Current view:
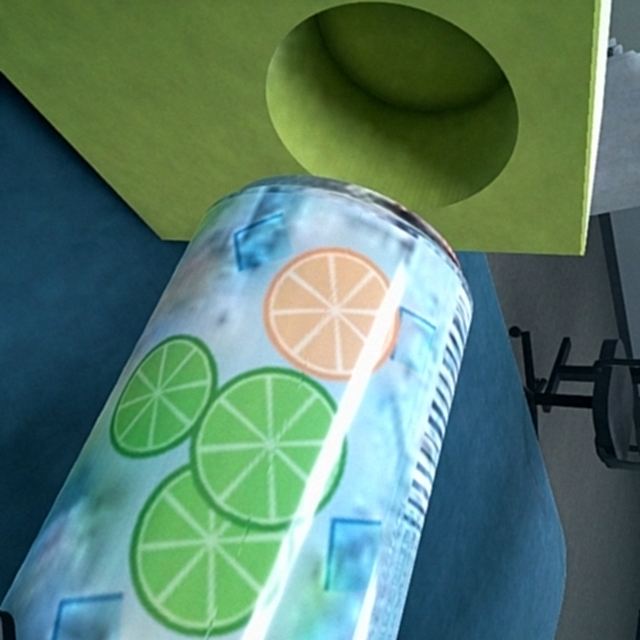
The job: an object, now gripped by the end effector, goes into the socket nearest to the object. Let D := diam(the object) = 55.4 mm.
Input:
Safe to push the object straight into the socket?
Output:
Not yet. Shift the object 3 mm towards the camera. Then guide it straight in.
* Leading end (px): (340, 259)
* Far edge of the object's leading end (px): (322, 308)
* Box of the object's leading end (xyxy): [225, 171, 464, 322]
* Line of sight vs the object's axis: 59°
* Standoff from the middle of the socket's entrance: 35 mm
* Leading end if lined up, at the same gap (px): (340, 251)
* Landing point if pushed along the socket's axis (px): (383, 137)
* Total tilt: 1°
